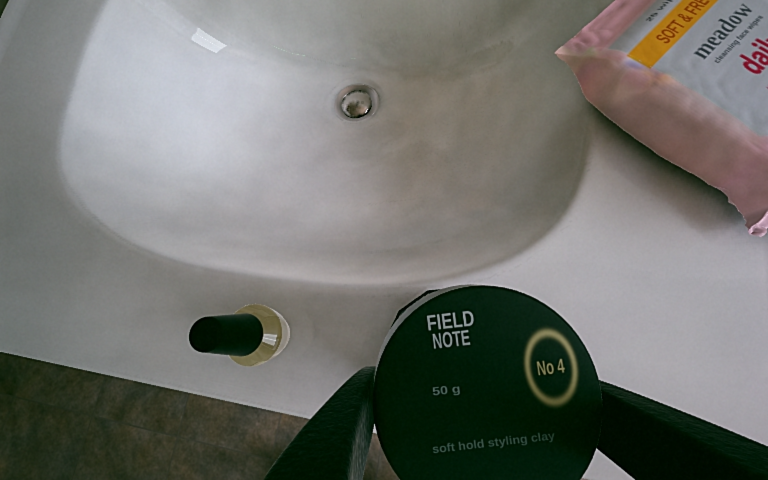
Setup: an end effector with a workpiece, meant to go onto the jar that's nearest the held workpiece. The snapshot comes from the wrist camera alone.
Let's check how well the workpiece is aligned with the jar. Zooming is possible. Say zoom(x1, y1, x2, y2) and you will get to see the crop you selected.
zoom(270, 100, 650, 480)
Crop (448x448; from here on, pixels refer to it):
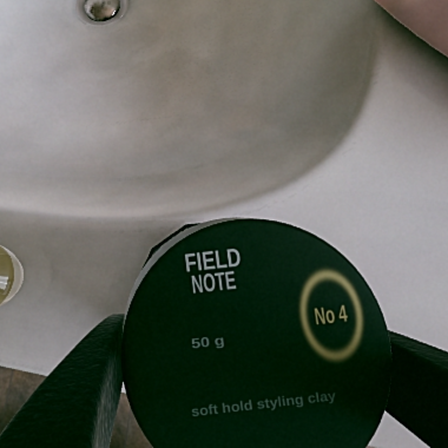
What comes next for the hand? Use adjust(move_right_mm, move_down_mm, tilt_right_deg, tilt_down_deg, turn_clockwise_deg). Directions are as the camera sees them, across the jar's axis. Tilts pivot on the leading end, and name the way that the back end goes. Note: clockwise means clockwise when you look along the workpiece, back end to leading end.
adjust(-4.9, -6.3, -7, -8, 0)
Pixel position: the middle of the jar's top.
(215, 304)
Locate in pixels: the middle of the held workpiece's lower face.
(238, 334)
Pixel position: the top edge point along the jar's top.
(211, 220)
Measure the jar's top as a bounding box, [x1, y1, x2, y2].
[134, 220, 303, 396]
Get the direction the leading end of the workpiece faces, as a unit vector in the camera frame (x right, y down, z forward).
[0.00, 0.11, 0.99]
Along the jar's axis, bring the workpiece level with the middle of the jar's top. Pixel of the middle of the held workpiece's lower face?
(229, 321)
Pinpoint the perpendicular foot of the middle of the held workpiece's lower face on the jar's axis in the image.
(222, 312)
